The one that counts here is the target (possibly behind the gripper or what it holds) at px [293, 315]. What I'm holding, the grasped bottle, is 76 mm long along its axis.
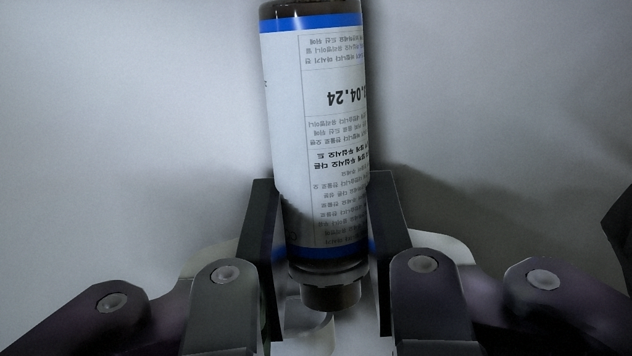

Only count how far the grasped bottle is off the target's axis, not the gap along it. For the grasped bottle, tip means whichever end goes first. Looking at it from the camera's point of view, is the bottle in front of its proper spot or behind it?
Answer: behind
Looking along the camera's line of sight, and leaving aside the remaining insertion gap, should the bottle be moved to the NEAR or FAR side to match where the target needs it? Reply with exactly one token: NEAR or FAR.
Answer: NEAR
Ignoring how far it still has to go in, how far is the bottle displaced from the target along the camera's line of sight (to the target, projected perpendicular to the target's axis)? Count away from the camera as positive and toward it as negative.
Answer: +1.2 mm
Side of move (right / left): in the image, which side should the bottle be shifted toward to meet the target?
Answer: Left
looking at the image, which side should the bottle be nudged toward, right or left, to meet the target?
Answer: left
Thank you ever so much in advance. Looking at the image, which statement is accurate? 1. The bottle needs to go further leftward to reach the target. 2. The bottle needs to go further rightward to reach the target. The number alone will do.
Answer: 1
